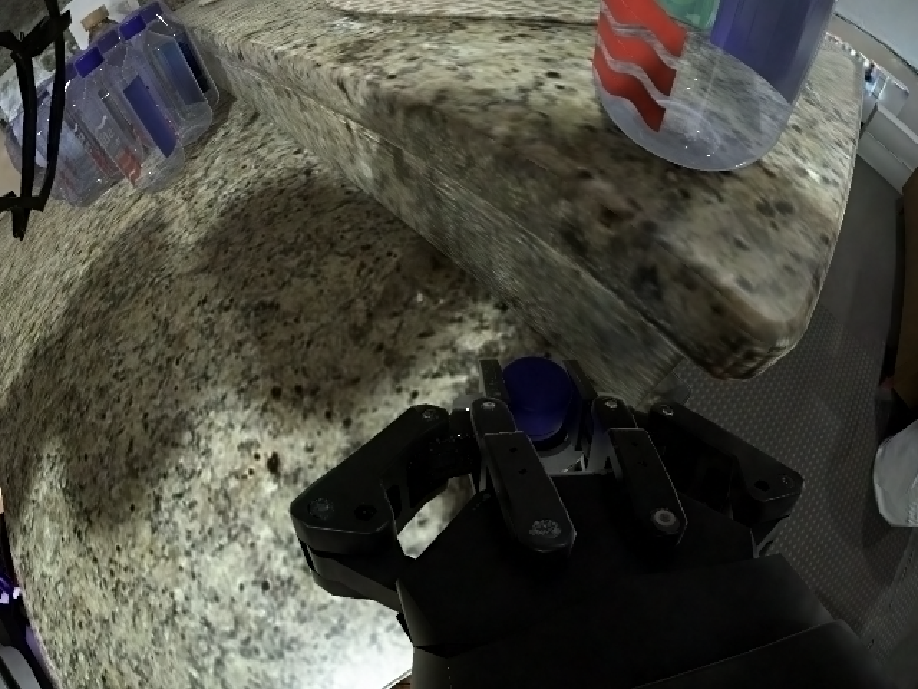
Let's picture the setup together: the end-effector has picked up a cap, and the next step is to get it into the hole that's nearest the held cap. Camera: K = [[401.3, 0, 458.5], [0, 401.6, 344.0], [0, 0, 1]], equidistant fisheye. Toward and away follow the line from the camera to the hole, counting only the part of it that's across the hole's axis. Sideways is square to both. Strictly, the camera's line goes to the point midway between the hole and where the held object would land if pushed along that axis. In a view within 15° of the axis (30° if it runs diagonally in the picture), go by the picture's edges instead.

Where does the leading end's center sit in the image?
(529, 411)
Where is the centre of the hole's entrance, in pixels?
(540, 418)
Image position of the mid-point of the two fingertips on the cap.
(526, 381)
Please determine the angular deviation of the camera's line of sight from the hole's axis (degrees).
17
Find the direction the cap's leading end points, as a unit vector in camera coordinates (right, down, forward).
[0.00, 0.70, 0.71]
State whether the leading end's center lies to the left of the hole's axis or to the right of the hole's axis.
Left
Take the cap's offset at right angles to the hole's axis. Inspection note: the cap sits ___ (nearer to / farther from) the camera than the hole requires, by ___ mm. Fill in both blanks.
Nearer to, 3.9 mm
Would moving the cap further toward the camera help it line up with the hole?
No
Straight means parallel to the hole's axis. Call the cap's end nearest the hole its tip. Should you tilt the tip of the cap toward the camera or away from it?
away
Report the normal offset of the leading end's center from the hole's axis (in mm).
6.7
